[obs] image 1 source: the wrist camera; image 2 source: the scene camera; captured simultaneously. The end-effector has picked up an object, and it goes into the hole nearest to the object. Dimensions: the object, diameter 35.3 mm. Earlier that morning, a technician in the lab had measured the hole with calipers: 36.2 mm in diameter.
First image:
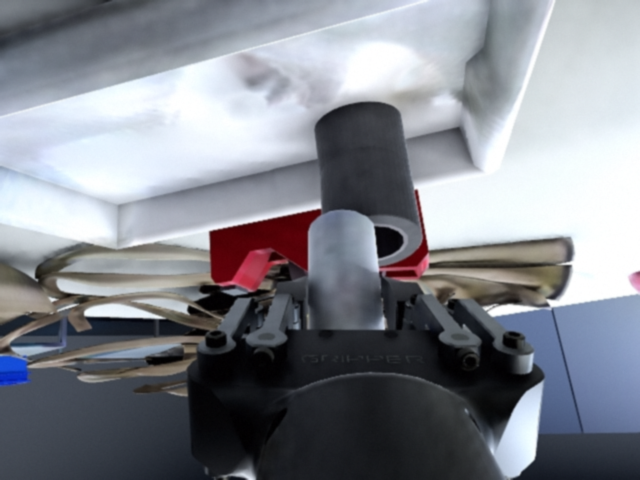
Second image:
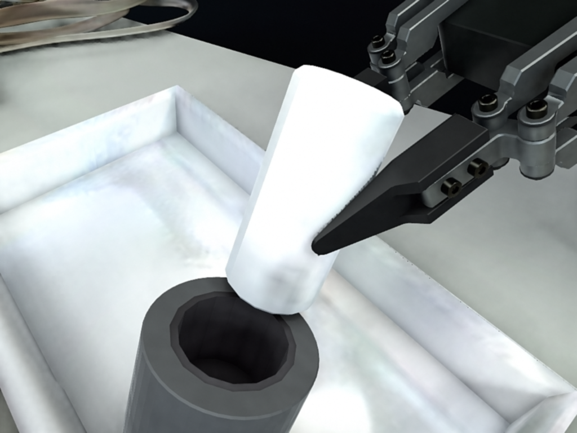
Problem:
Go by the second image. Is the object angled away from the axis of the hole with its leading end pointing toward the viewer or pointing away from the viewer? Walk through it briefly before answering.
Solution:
If it were straight, the object would be seen about 52° from end-on
It's seen about 55° from end-on
Its rear end leans 55 - 52 = 3° away from the viewer, so its leading end points toward the viewer
Answer: toward
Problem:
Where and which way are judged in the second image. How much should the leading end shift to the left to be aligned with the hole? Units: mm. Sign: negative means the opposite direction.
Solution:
5.4
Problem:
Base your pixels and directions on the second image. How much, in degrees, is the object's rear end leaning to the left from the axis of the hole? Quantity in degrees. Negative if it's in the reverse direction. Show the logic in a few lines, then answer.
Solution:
Leading end at [269, 284]
50 mm back along its center line: [317, 168]
If it were straight, that would be at [312, 168]
The difference has a component of 5.0 px to the right
At about 3.07 px/mm, that's 5.0 / 3.07 = 1.6 mm
Its rear end leans asin(1.6 / 50) = 2° that way, so its leading end points to the left
Answer: -2
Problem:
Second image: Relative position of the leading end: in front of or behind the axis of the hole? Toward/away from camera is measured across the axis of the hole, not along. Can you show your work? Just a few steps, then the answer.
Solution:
The second image: leading end at [269, 284], hole at [235, 335]
The first image: leading end at [341, 228], hole at [372, 243]
Let g be the gap along the axis, d the offset away from the second image's camera, and s the offset to the right in the second image
s ≈ 5.4 mm
In the second image it looks 21.5 mm out along the axis: 0.7 g + 0.71 d - 0.02 s = 21.5
In the first image it looks -10.3 mm out along the axis: 0.85 g - 0.37 d - 0.37 s = -10.3
Solving: g = 2.4 mm, d = 28.0 mm
Answer: behind
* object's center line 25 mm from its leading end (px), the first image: [343, 267]
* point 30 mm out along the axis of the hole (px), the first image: [377, 289]
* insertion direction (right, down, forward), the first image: [-0.03, -0.84, 0.54]
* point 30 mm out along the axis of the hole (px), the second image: [259, 264]
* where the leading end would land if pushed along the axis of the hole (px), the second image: [267, 289]
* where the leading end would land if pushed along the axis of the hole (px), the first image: [341, 224]
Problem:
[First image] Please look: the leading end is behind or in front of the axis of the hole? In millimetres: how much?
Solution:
23.0 mm in front
